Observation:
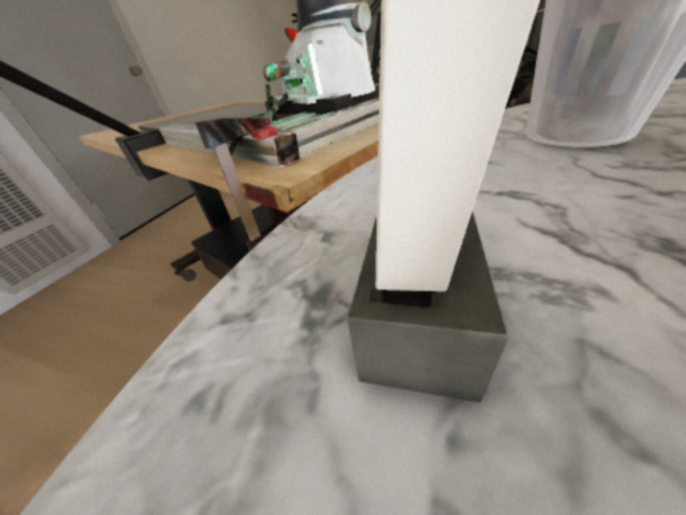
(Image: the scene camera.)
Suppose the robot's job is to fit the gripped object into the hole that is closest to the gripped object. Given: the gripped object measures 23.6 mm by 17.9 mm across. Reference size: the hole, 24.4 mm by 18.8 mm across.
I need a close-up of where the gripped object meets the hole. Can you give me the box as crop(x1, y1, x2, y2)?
crop(140, 0, 530, 390)
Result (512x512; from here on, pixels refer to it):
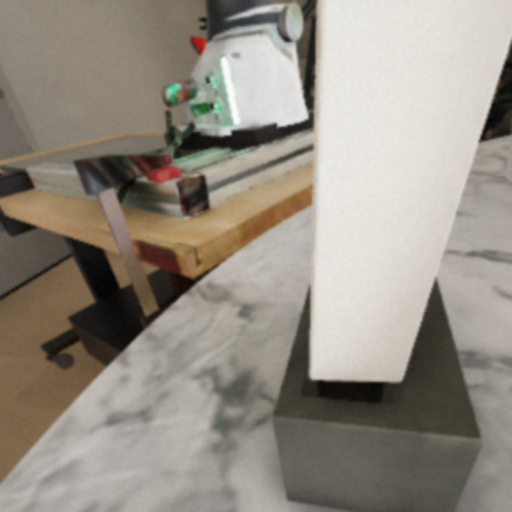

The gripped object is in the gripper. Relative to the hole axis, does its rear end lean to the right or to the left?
right

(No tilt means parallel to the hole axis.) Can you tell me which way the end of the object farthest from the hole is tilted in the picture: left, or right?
Right

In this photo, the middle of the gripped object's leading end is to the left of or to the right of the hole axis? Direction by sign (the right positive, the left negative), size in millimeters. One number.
0.4

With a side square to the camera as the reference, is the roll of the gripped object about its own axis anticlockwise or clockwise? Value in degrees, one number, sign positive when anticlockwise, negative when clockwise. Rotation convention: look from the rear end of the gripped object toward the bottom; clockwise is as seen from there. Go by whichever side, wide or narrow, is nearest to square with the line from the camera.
10

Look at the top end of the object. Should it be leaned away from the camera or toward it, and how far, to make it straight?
Away from the camera, 6 degrees

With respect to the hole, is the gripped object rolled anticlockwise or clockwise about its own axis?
anticlockwise

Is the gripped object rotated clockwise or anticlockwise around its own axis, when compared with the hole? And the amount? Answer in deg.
anticlockwise, 7°

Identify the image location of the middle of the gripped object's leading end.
(350, 340)

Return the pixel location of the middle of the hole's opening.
(348, 360)

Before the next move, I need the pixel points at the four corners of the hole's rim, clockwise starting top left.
(314, 327), (389, 330), (393, 404), (300, 395)

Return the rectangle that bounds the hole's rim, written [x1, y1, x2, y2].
[300, 327, 393, 404]

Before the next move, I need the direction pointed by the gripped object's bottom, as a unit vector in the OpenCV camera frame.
[0.08, 0.71, 0.70]

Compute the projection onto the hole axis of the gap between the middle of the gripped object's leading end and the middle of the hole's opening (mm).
6.0 mm

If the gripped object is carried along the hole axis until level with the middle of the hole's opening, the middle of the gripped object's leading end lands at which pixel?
(350, 360)

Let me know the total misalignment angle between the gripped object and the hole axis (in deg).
7°
